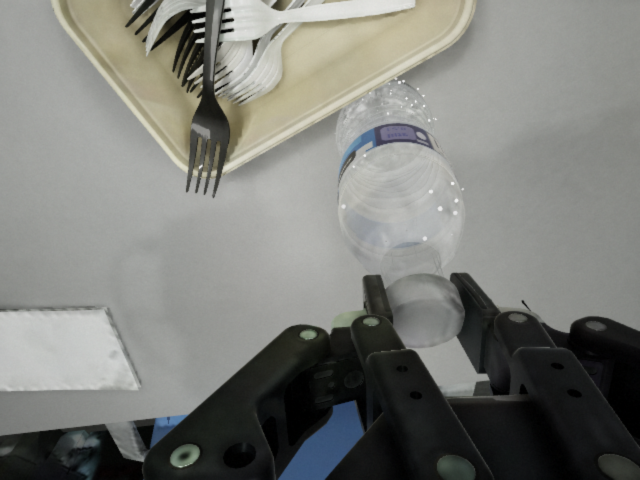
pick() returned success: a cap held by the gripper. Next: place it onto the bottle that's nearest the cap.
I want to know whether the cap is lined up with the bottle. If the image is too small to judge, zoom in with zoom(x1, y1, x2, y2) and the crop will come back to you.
zoom(340, 220, 480, 360)
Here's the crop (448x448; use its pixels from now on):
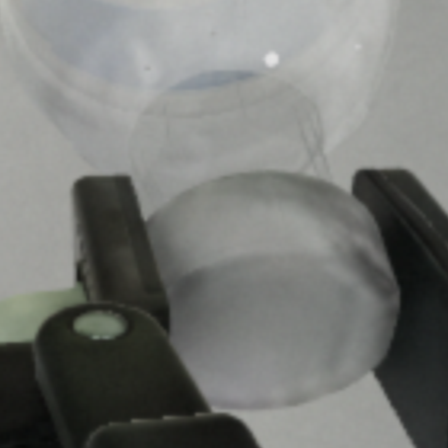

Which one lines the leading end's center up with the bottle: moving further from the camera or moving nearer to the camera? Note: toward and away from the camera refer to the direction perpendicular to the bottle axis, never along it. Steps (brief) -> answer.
Leading end at [250, 255], bottle at [235, 193]
Gap along the axis ≈ 9.1 mm
Pushed straight on, it lands at [240, 205]
Its miss has a component of 12.7 px further from the camera
Scale that way ≈ 6.28 px/mm
Offset = 12.7 / 6.28 = 2.0 mm
Answer: nearer

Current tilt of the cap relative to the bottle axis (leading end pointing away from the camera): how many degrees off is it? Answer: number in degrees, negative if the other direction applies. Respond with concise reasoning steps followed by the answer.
Leading end at [250, 255]
10 mm back along its center line: [265, 322]
If it were straight, that would be at [262, 315]
The difference has a component of 8.4 px further from the camera
At about 6.48 px/mm, that's 8.4 / 6.48 = 1.3 mm
Its tail end leans asin(1.3 / 10) = 7° that way, so its leading end points nearer to the camera
Answer: -7
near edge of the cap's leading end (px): [233, 169]
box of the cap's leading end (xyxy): [124, 165, 378, 334]
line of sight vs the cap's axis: 50°
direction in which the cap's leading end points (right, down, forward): [0.00, -0.65, 0.76]
